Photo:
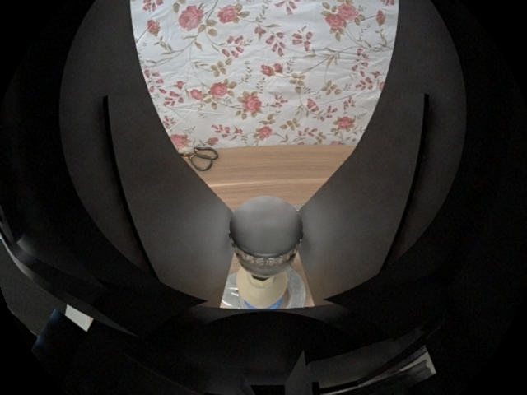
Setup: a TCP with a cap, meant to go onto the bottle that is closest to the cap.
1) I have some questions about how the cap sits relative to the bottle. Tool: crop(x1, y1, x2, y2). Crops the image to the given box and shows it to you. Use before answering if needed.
crop(210, 190, 340, 320)
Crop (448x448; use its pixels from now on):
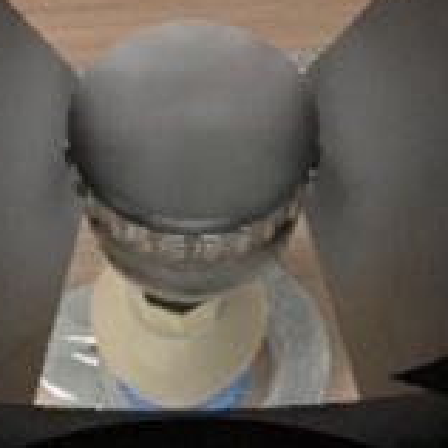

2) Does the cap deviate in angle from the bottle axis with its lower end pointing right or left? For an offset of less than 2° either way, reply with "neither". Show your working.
Lower end at (192, 206)
20 mm back along its center line: (192, 147)
If it were straight, that would be at (193, 158)
The difference has a component of 0.9 px left
At about 7.38 px/mm, that's 0.9 / 7.38 = 0.1 mm
Its upper end leans asin(0.1 / 20) = 0° that way
So: neither

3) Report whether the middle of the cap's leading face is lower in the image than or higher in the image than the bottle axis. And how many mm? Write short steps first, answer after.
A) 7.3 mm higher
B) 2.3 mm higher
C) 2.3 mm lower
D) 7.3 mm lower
Lower end at (192, 206), bottle at (179, 270)
Gap along the axis ≈ 75.7 mm
Pushed straight on, it lands at (190, 296)
Its miss has a component of 25.9 px down in the image
Scale that way ≈ 3.54 px/mm
Offset = 25.9 / 3.54 = 7.3 mm
So: D
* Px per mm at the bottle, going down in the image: 3.5
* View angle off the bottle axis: 13°
